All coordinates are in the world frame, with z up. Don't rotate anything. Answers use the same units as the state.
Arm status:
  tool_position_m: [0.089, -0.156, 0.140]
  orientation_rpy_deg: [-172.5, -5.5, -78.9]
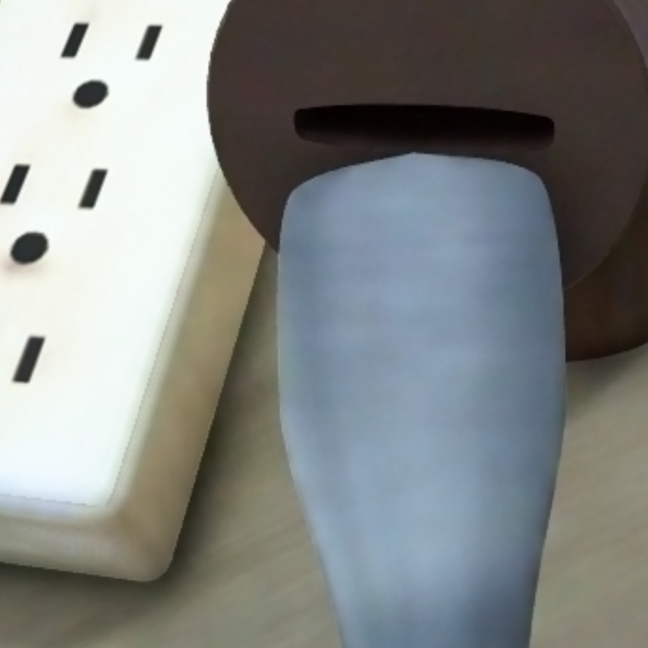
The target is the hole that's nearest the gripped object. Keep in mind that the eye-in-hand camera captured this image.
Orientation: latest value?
[-172.5, -5.5, -78.9]
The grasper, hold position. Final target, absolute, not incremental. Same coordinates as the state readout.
[0.089, -0.156, 0.140]
